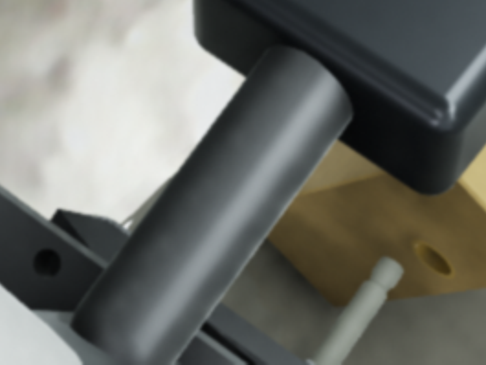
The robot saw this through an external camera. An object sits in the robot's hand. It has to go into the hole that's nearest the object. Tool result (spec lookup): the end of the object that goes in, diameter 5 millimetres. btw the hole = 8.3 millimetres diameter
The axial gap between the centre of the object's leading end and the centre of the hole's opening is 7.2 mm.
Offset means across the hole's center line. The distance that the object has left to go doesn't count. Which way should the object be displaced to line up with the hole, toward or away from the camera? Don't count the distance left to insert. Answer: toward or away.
away
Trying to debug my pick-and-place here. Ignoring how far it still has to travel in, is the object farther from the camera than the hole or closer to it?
Closer
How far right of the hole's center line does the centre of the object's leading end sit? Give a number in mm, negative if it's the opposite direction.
-5.0
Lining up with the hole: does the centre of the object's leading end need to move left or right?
Right
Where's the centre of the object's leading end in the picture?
[392, 264]
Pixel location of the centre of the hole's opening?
[433, 259]
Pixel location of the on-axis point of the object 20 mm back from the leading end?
[333, 349]
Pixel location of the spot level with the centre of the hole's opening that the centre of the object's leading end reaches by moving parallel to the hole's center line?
[416, 237]
